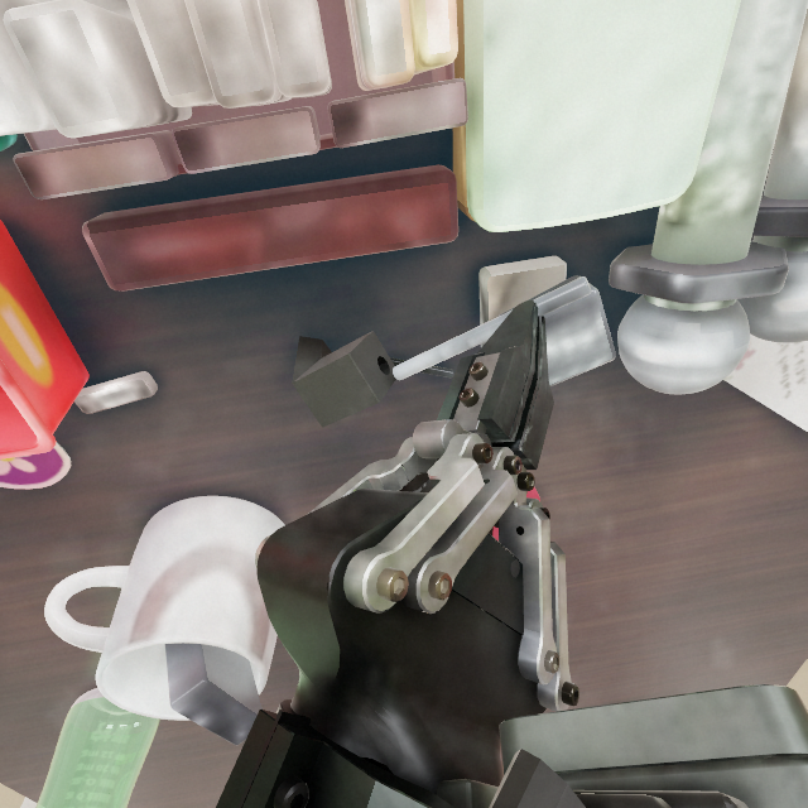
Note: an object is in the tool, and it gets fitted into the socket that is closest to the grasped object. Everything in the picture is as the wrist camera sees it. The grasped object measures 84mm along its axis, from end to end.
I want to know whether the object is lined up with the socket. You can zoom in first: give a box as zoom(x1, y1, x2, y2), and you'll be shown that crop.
zoom(340, 310, 470, 440)
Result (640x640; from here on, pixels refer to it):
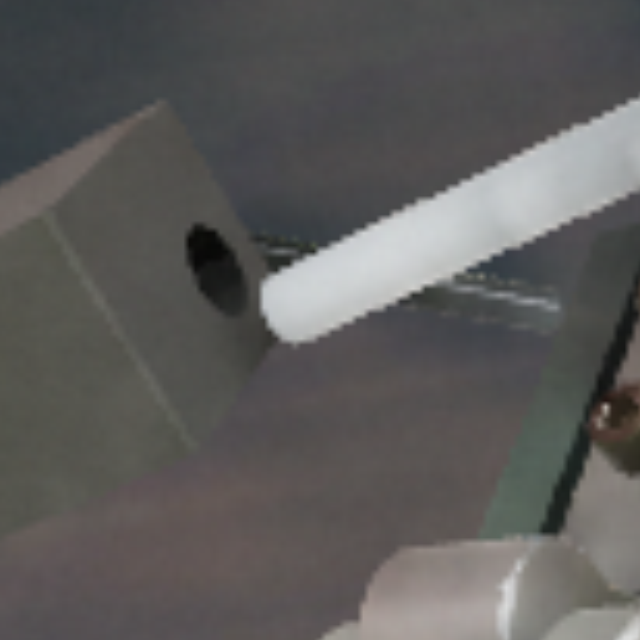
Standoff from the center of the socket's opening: 4 mm
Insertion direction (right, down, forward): [-0.81, 0.34, 0.47]
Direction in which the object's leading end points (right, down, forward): [-0.78, 0.32, 0.54]
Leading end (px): (279, 311)
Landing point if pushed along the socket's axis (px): (246, 327)
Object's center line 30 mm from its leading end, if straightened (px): (572, 175)
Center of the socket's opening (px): (217, 270)
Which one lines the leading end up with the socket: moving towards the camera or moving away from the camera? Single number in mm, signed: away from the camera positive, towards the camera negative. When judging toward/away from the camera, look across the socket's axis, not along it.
0
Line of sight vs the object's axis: 58°
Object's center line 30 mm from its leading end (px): (562, 180)
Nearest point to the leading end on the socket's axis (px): (250, 254)
